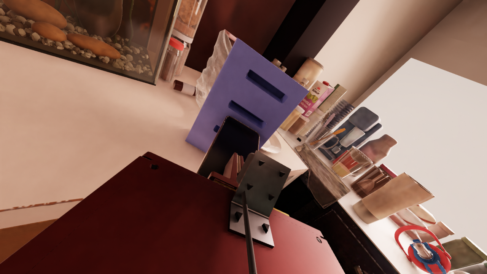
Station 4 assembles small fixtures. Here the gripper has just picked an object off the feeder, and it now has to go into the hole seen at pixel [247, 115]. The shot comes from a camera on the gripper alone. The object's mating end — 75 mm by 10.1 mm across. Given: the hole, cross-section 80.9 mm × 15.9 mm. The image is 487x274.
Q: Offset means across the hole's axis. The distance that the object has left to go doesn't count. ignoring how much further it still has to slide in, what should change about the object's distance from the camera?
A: make it closer
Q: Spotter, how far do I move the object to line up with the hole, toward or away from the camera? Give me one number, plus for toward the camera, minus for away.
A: +21.8 mm
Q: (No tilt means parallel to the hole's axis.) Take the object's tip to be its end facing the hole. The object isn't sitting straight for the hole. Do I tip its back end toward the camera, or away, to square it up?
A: Toward
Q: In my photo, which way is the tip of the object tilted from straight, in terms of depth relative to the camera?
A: Toward the camera
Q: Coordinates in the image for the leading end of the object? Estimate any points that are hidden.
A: [243, 125]
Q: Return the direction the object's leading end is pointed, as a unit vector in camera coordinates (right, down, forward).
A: [0.14, -0.56, 0.82]
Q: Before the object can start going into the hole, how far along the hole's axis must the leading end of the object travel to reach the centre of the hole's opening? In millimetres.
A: Unclear from this far: roughly 0 to 13 mm. A closer look would help.
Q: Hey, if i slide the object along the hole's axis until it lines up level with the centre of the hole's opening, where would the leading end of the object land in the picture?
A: [243, 124]
